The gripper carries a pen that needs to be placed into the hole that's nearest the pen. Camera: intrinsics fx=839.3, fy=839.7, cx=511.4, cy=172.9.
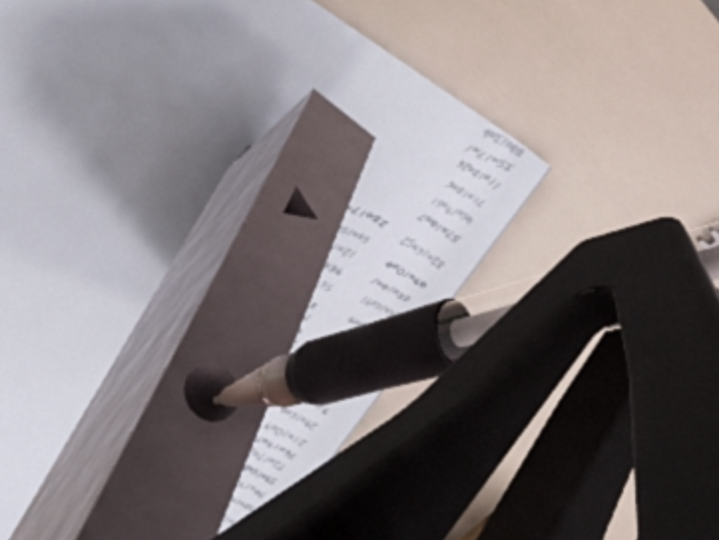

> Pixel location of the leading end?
(214, 400)
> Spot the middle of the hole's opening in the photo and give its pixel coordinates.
(212, 392)
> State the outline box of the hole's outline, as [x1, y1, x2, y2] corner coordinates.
[183, 363, 239, 421]
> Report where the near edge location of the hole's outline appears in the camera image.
(189, 407)
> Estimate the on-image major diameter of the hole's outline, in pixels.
60 px
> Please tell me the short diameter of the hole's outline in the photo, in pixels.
54 px
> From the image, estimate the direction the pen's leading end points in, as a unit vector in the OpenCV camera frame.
[-0.83, 0.31, 0.47]
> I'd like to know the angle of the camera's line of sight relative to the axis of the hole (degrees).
35 degrees
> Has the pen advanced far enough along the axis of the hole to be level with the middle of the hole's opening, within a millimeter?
no
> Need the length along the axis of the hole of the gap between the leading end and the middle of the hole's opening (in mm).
10 mm
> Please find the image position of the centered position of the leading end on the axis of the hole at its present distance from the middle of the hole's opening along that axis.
(240, 372)
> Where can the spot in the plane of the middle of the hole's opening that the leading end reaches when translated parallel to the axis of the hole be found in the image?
(186, 419)
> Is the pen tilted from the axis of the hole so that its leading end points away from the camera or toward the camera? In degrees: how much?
toward, 3 degrees
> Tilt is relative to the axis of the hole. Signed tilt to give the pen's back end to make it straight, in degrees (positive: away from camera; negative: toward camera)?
-3°
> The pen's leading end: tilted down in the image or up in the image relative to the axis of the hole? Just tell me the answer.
up
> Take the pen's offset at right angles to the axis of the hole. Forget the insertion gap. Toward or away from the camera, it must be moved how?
Away from the camera
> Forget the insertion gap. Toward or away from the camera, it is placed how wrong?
Too much toward the camera
